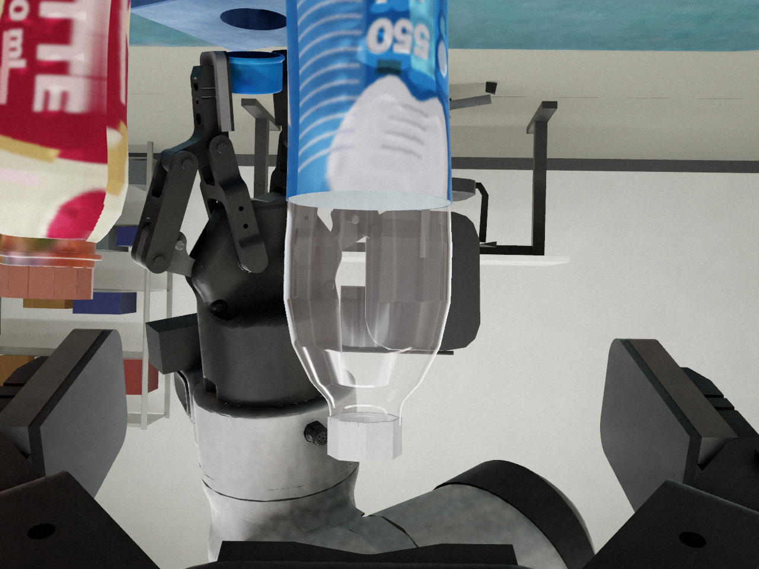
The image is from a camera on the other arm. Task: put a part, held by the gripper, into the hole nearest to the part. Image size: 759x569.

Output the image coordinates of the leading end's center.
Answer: (251, 54)

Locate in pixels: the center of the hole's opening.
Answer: (254, 19)

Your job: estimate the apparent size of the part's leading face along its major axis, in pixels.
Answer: 67 px

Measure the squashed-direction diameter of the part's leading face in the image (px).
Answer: 6 px

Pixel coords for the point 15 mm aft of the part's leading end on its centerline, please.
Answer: (251, 85)

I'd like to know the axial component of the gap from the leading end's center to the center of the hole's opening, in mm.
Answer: 16.2 mm

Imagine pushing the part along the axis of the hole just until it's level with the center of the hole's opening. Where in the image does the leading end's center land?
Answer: (252, 21)

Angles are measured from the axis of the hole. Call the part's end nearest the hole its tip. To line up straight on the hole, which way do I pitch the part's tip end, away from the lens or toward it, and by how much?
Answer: Away from the lens, 20°

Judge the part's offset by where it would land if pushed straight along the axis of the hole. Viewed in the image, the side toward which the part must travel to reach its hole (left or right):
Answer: Right

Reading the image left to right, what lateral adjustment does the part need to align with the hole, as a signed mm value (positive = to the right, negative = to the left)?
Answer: +1.3 mm

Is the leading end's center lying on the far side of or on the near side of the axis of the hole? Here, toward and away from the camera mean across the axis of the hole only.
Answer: Far side

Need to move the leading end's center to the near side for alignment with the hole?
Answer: Yes

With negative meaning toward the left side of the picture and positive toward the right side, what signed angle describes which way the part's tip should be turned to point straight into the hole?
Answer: +2°

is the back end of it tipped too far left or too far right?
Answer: right
